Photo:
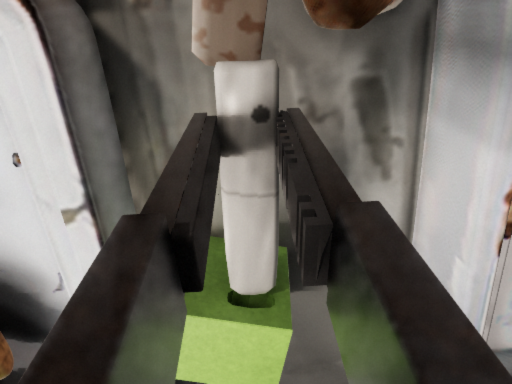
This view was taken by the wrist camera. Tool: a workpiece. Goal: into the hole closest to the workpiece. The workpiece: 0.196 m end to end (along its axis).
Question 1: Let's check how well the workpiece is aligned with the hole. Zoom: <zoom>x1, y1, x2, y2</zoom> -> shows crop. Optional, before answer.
<zoom>100, 130, 320, 350</zoom>
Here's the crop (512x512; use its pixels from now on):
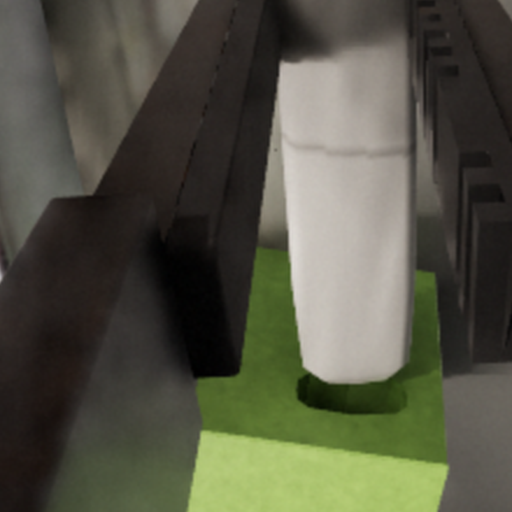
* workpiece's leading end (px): (356, 373)
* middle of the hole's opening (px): (352, 392)
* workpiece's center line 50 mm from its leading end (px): (352, 171)
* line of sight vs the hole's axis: 46°
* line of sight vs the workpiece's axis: 34°
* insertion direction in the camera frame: [-0.14, 0.89, 0.43]
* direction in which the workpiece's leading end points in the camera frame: [0.00, 0.78, 0.63]
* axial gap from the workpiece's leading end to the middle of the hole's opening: 3.0 mm
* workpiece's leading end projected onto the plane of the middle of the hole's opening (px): (354, 385)

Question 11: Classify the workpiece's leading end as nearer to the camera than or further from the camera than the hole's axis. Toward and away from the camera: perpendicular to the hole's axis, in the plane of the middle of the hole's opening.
further

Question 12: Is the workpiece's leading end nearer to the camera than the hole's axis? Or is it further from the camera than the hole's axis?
further

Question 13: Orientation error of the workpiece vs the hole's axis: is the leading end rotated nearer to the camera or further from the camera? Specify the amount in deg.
further, 14°

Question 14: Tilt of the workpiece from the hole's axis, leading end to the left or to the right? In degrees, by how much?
right, 7°

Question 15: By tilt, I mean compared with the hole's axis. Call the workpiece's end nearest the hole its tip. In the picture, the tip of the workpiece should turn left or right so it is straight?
left
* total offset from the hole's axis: 2.0 mm
